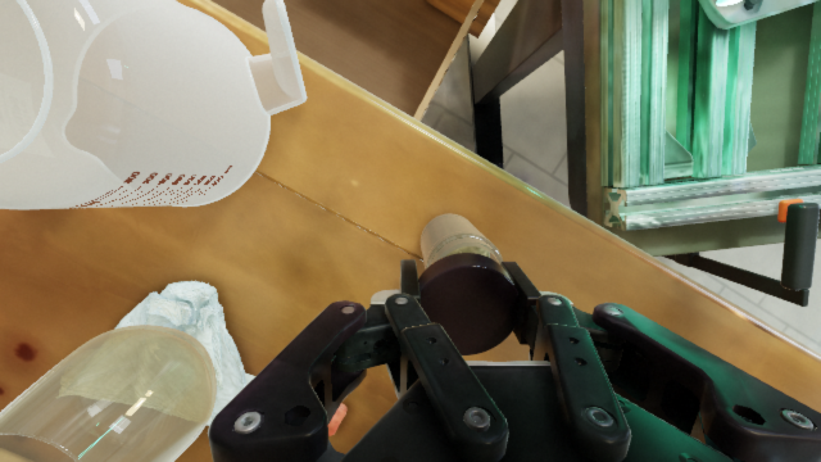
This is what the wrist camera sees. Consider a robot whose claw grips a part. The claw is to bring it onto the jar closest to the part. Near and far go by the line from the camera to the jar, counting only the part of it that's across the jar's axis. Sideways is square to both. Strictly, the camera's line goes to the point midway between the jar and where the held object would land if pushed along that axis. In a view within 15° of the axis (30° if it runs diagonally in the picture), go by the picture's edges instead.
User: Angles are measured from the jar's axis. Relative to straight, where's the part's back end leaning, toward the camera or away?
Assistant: It's leaning away from the camera.

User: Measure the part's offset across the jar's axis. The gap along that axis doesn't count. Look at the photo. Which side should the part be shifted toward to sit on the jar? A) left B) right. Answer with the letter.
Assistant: B

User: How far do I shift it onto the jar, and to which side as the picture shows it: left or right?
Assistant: 6.4 mm to the right

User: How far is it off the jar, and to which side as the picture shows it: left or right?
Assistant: 6.4 mm to the left
